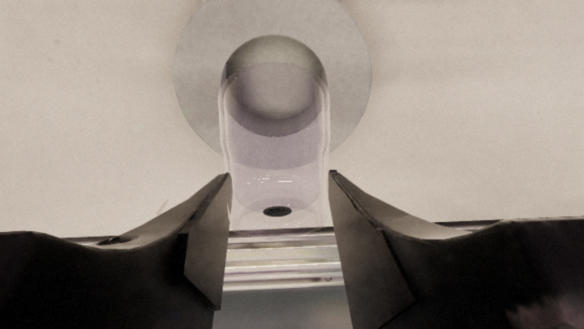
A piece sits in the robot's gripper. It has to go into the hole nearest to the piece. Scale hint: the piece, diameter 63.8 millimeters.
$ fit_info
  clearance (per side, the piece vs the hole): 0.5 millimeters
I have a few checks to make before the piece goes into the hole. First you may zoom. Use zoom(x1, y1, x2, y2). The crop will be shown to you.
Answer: zoom(90, 0, 400, 310)
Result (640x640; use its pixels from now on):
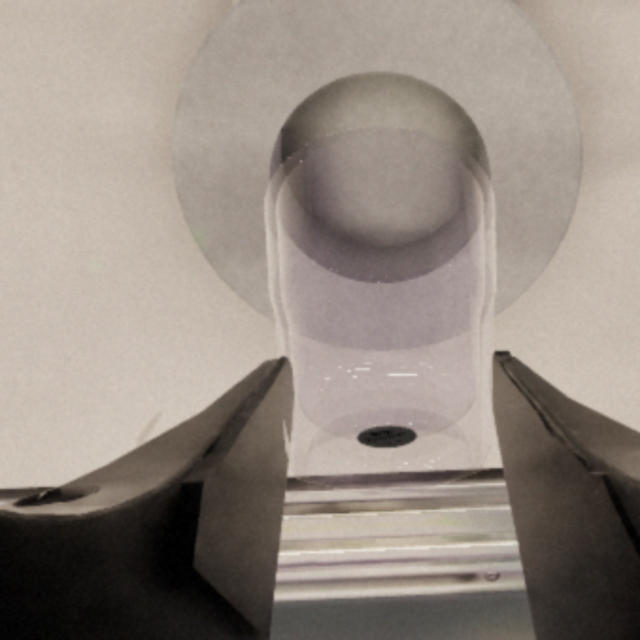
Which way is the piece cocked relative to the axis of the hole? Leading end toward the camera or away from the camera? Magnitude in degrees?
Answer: 25 deg toward
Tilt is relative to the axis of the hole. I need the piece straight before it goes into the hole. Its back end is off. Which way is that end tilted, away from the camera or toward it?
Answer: Away from the camera.
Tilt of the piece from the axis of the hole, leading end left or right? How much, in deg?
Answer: 1 deg left
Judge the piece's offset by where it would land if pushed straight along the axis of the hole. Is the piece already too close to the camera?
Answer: No
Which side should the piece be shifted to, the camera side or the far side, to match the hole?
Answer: The camera side, 3 mm.
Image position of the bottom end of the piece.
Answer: (381, 216)
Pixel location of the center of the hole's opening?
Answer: (381, 188)
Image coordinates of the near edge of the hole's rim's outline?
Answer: (380, 71)
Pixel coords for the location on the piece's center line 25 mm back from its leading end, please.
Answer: (383, 289)
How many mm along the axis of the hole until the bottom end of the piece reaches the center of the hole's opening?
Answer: 13 mm
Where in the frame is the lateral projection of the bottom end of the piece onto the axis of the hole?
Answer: (381, 206)
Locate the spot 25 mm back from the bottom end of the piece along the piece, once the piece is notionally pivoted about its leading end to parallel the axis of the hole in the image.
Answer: (381, 258)
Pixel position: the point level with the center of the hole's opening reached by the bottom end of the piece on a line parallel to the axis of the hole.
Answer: (380, 197)
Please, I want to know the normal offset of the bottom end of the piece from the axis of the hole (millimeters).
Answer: 3
